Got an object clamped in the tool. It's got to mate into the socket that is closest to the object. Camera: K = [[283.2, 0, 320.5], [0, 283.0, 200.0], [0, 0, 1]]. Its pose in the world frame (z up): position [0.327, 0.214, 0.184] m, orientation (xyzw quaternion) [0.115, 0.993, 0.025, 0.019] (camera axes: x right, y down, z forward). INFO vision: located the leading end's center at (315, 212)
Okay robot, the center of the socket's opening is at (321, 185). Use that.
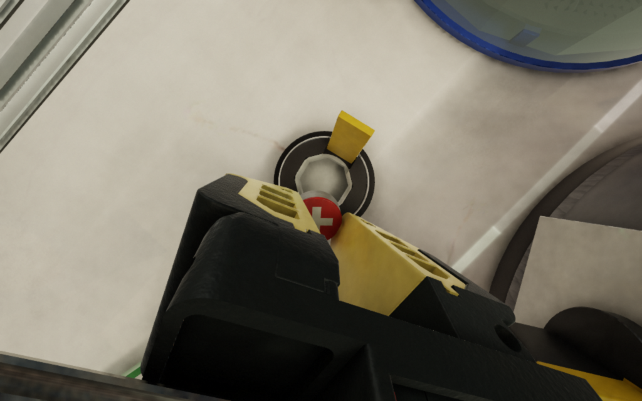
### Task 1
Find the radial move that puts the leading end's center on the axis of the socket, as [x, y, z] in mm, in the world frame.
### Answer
[-5.2, -11.1, 0.0]
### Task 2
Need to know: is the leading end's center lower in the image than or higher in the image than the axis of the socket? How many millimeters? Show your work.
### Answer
Leading end at (315, 212), socket at (321, 185)
Gap along the axis ≈ 8.3 mm
Pushed straight in, it lands at (316, 210)
Its miss has a component of 25.4 px toward the bottom of the picture
Scale that way ≈ 2.11 px/mm
Offset = 25.4 / 2.11 = 12.0 mm
Answer: lower, 12.0 mm
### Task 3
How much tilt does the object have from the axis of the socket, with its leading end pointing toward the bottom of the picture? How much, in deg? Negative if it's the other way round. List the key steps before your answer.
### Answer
Leading end at (315, 212)
10 mm back along its center line: (316, 224)
If it were straight, that would be at (313, 214)
The difference has a component of 9.4 px toward the bottom of the picture
At about 2.42 px/mm, that's 9.4 / 2.42 = 3.9 mm
Its back end leans asin(3.9 / 10) = 23° that way, so its leading end points toward the top of the picture
Answer: -23
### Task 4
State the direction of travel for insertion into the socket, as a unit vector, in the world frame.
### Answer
[0.00, 0.00, -1.00]
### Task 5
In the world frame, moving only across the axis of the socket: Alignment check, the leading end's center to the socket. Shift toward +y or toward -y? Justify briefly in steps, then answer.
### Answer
Move to the right ≈ 2.6 mm, along [-0.97, 0.23, 0.00]
Move toward the bottom of the picture ≈ -12.0 mm, along [0.23, 0.97, 0.00]
y: 2.6 × 0.23 + -12.0 × 0.97 = -11.0 mm
Answer: -y
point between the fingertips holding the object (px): (317, 212)
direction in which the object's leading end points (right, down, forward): [-0.06, -0.44, 0.90]
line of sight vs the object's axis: 29°
